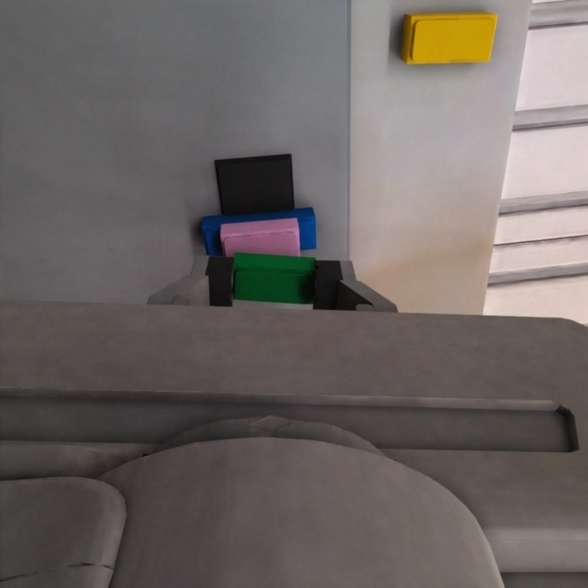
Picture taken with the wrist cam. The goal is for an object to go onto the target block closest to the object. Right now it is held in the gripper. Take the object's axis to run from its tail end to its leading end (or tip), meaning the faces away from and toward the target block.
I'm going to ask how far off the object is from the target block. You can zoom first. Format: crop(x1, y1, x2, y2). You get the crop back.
crop(170, 150, 350, 330)
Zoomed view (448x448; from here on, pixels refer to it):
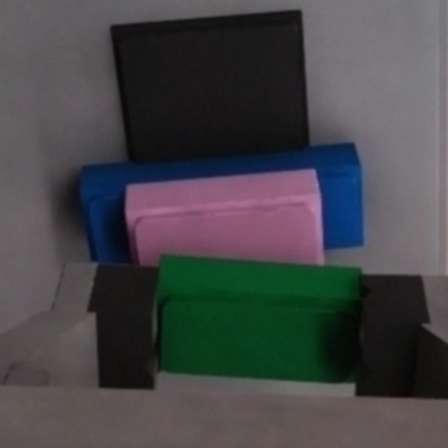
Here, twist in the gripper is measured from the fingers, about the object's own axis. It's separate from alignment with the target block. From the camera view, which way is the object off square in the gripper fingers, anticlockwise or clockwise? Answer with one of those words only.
clockwise
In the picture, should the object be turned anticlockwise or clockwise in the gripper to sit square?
anticlockwise
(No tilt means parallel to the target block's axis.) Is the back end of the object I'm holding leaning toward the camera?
No.
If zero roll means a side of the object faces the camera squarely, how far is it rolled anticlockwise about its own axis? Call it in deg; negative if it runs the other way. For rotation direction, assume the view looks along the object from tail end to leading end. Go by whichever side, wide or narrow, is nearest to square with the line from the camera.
-2
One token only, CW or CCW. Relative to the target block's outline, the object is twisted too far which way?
CW
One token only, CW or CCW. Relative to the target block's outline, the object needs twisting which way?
CCW
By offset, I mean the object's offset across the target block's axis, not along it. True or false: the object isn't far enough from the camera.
False
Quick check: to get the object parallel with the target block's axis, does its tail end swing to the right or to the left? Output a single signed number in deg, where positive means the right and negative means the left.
+5
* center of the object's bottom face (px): (258, 303)
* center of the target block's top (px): (227, 250)
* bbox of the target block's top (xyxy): [132, 205, 319, 295]
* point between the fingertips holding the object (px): (258, 303)
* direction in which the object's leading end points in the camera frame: [-0.01, -0.58, 0.82]
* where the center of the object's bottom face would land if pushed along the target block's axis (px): (254, 270)
